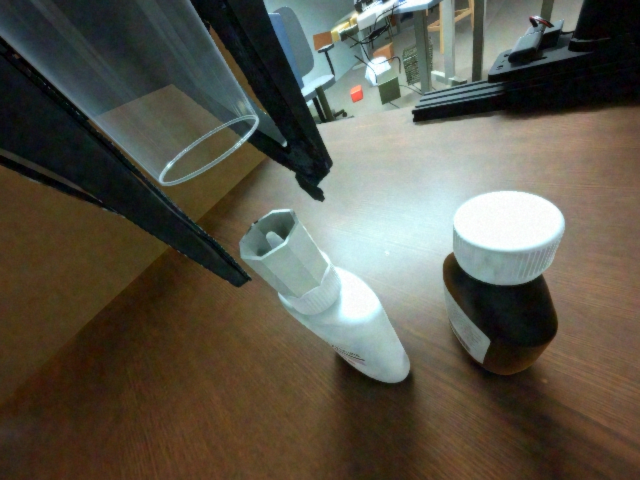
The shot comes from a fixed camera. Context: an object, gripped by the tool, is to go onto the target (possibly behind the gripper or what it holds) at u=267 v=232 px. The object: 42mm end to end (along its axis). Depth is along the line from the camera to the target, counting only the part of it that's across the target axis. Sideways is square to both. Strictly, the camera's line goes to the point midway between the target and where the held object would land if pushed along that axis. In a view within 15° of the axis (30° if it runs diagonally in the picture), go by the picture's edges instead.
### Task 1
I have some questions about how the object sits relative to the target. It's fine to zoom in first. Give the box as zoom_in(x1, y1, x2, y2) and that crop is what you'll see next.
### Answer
zoom_in(20, 0, 410, 390)
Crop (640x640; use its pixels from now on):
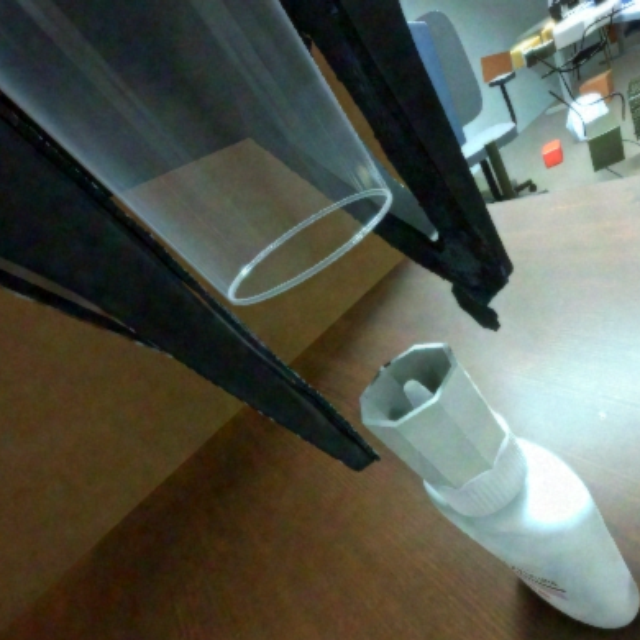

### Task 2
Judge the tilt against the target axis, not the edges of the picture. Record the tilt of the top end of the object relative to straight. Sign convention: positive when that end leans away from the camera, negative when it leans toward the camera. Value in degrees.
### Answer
-2.8°

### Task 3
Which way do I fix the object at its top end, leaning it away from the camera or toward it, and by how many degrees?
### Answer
Away from the camera, 2.8°
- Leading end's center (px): x=311, y=243
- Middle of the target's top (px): x=406, y=381
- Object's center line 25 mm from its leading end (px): x=158, y=51
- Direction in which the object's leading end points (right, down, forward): [0.38, 0.62, 0.68]
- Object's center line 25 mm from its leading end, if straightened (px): x=158, y=54
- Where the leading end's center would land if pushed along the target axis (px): x=417, y=373
